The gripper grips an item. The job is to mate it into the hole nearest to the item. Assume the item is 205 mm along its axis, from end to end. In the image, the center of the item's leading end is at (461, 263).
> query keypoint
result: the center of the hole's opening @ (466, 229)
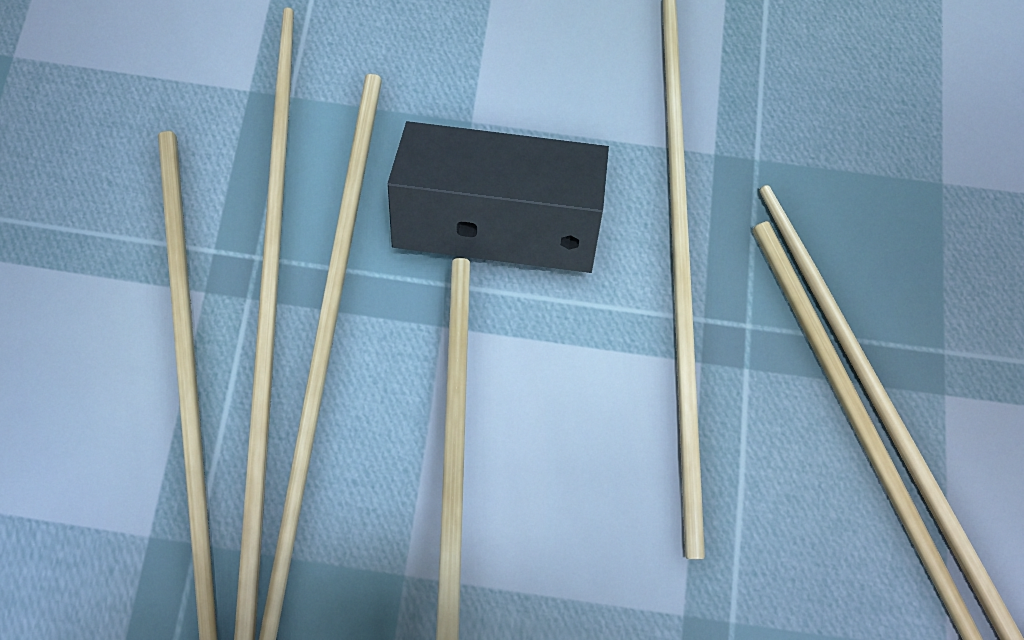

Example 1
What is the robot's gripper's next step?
Tilt the item's rear end 7° left, pivoting on its leading end. Shift the item 6.3 mm closer to the camera. Then guide it straight in.
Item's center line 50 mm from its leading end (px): (455, 408)
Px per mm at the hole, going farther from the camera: 2.4
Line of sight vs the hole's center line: 46°
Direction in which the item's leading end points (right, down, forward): [-0.01, -0.77, 0.63]
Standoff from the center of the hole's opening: 7.6 mm
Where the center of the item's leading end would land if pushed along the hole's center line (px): (465, 244)
